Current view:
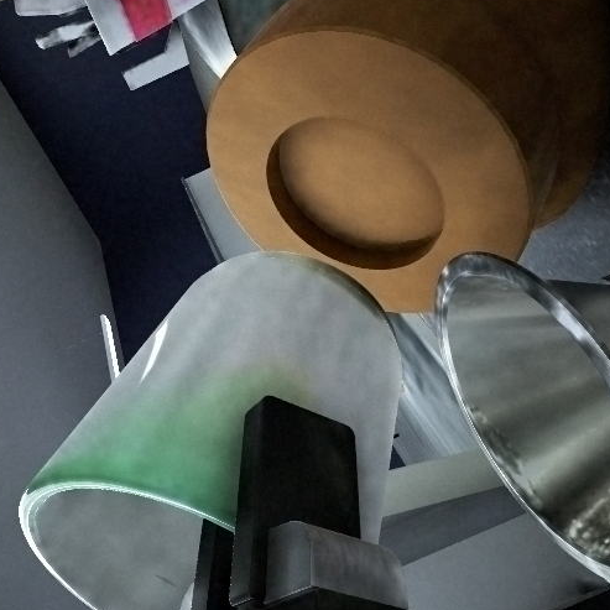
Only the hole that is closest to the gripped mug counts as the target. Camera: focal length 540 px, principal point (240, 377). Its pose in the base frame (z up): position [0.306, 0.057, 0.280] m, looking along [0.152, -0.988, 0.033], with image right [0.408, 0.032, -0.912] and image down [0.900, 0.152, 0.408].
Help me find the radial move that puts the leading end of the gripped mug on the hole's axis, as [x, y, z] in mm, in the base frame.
[0.2, -17.8, 10.7]

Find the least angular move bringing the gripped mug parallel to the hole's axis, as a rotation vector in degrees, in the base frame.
[19, 0, -12]

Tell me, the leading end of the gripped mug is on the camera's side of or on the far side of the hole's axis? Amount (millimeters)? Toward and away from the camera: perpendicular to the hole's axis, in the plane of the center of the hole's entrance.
19 mm to the camera's side

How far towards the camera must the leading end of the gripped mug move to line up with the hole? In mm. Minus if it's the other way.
-19

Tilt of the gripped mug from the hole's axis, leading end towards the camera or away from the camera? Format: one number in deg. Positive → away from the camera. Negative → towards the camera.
22

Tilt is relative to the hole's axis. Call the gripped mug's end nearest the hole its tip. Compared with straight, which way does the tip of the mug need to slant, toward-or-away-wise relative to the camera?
Toward the camera

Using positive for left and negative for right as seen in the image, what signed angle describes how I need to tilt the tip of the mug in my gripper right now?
-3°

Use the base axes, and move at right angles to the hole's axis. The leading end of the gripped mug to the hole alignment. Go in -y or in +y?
-y

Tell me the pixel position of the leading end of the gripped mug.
(287, 346)

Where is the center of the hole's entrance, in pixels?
(349, 202)

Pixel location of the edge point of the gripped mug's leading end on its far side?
(251, 408)

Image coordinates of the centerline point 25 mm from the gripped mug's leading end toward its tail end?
(264, 396)

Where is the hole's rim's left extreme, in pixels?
(268, 154)

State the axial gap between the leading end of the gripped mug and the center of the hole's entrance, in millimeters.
83

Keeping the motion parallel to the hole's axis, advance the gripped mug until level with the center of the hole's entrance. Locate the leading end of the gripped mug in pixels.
(384, 182)

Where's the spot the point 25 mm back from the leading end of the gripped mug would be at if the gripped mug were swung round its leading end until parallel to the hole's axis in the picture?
(251, 407)

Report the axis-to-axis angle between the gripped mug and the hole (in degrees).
23
